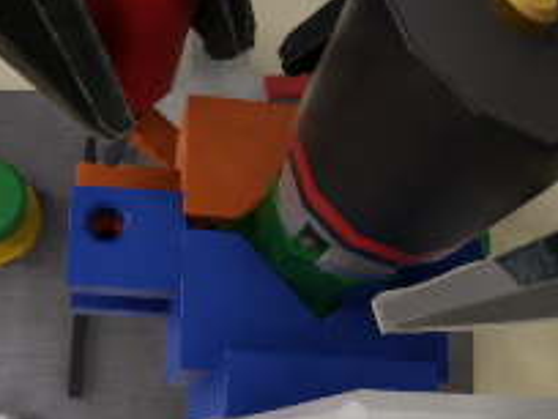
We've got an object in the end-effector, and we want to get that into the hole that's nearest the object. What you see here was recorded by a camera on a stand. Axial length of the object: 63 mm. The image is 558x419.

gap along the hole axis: 7.5 mm
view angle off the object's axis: 26.2°
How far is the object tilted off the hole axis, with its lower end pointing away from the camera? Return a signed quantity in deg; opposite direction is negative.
-1.5
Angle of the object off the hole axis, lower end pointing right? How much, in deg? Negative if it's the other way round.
-4.3
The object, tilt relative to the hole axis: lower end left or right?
left
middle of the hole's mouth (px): (106, 221)
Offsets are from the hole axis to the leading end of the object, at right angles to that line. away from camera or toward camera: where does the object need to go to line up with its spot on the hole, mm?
toward camera, 10.2 mm
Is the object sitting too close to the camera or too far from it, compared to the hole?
Too far
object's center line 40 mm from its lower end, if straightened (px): (108, 54)
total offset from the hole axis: 10.2 mm
